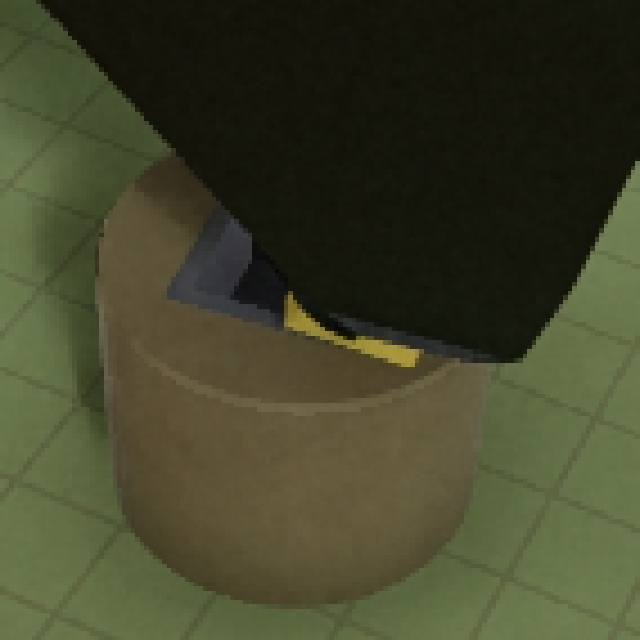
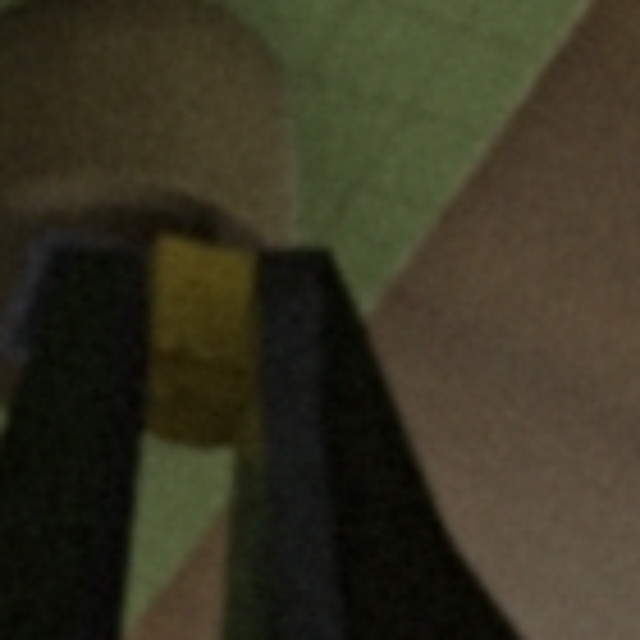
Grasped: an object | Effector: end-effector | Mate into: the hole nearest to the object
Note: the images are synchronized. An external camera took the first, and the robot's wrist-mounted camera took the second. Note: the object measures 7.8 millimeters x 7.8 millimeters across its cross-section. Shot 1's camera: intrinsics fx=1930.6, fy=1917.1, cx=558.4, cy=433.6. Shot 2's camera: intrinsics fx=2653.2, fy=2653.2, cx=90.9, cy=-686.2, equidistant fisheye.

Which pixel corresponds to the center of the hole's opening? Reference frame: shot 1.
[302, 255]

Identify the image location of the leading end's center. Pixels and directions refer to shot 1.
[373, 304]

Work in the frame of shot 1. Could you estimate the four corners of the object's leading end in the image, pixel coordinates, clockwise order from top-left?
[337, 243], [458, 281], [411, 368], [285, 327]

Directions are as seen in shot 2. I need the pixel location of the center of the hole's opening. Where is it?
[107, 312]

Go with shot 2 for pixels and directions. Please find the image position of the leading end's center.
[198, 290]

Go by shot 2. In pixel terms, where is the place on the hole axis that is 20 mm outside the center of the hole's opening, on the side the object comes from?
[95, 545]

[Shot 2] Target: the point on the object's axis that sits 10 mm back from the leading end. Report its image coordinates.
[195, 403]

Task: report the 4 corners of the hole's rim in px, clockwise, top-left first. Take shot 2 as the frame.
[51, 243], [206, 277], [161, 379], [11, 346]

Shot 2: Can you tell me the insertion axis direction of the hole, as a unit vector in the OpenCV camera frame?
[0.04, -0.41, 0.91]

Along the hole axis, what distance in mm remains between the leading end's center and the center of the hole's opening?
2.2 mm

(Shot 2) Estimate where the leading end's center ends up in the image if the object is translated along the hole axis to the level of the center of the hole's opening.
[198, 266]

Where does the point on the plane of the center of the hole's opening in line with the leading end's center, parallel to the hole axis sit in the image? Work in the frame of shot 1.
[371, 328]

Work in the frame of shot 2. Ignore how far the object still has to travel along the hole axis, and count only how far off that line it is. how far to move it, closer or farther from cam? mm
farther, 4.6 mm

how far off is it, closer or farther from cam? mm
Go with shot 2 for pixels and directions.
closer, 4.6 mm

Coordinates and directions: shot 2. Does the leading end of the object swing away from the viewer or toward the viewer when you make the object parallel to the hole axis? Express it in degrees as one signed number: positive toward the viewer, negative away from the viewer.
0

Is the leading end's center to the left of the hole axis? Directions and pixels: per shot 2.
no

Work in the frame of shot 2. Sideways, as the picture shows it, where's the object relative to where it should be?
Too far right

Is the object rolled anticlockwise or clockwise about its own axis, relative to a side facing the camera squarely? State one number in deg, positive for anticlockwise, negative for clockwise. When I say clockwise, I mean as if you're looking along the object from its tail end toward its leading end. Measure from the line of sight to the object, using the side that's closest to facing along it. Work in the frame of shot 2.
-19

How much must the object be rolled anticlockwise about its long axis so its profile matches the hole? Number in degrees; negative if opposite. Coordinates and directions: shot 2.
3
